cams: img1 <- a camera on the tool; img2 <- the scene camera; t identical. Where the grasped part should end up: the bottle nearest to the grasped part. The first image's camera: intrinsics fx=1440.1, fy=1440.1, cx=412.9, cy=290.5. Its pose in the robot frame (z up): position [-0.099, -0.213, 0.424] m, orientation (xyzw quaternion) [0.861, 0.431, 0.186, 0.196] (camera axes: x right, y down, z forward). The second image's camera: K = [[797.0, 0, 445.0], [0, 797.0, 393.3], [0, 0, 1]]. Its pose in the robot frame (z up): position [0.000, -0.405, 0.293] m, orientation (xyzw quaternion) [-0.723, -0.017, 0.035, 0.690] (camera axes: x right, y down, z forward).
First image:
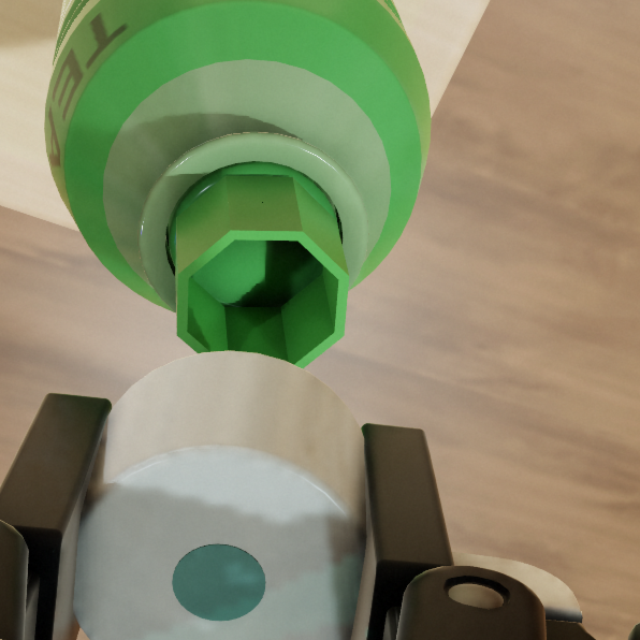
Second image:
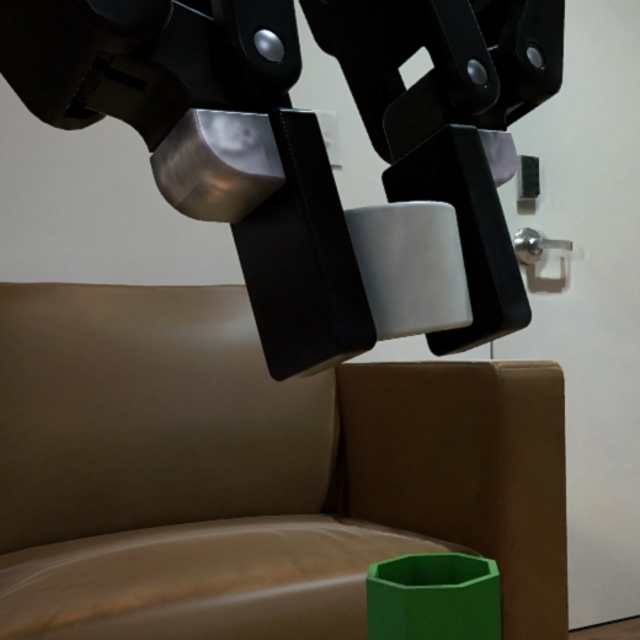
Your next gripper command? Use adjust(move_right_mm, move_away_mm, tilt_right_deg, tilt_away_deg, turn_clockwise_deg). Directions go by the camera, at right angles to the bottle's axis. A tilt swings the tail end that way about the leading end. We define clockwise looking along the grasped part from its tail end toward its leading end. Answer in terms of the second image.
adjust(6.6, 1.6, 8, 1, 0)
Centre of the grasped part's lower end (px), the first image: (233, 468)
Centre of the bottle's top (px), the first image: (262, 306)
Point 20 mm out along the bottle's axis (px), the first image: (273, 387)
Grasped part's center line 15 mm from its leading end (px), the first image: (223, 548)
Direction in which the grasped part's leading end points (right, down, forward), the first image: [-0.05, -0.42, 0.91]
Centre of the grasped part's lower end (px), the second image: (388, 339)
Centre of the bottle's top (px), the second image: (432, 569)
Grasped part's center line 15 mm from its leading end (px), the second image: (373, 252)
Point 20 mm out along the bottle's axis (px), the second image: (429, 457)
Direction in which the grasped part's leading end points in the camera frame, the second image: [0.16, 0.98, 0.07]
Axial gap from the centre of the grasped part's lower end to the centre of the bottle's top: 41.0 mm
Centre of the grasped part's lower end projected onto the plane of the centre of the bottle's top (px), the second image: (395, 573)
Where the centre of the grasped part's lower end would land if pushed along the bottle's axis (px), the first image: (219, 284)
